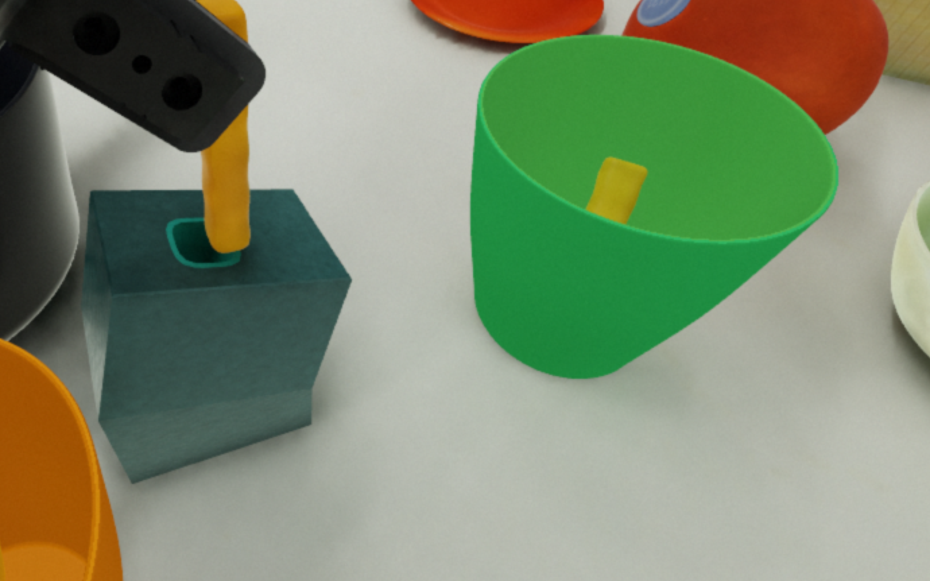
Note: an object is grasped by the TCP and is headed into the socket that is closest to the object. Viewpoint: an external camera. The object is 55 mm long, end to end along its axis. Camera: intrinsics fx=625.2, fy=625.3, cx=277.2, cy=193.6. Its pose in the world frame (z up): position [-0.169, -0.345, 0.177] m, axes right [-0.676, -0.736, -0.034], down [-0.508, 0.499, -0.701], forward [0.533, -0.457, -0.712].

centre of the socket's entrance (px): [203, 241]
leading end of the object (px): [227, 238]
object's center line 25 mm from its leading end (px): [224, 147]
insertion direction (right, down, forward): [-0.22, 0.83, 0.51]
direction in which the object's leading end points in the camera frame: [-0.02, 0.80, 0.60]
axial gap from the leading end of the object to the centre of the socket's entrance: 2.5 mm
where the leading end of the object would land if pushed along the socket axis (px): [225, 247]
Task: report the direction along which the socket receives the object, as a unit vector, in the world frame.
[0.00, 0.34, -0.94]
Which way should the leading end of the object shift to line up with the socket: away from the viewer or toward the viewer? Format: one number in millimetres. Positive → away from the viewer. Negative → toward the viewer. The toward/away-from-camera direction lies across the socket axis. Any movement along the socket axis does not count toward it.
0.5
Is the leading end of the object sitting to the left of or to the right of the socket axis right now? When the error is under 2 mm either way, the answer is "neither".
right
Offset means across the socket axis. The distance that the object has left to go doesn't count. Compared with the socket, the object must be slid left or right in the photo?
Left
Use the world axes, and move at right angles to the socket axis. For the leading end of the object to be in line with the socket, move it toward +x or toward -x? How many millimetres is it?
+x, 4.2 mm
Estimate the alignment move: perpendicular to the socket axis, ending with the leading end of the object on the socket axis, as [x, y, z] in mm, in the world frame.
[4.2, 3.2, 1.2]
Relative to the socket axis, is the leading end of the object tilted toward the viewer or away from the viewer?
away
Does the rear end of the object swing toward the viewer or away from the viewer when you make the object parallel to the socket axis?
away
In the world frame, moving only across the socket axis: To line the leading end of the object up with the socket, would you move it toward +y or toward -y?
+y
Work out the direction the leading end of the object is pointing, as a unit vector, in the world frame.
[-0.08, 0.14, -0.99]
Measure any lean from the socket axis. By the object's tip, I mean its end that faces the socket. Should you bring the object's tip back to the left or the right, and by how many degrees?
The left, 11°
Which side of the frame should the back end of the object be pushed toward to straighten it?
Right
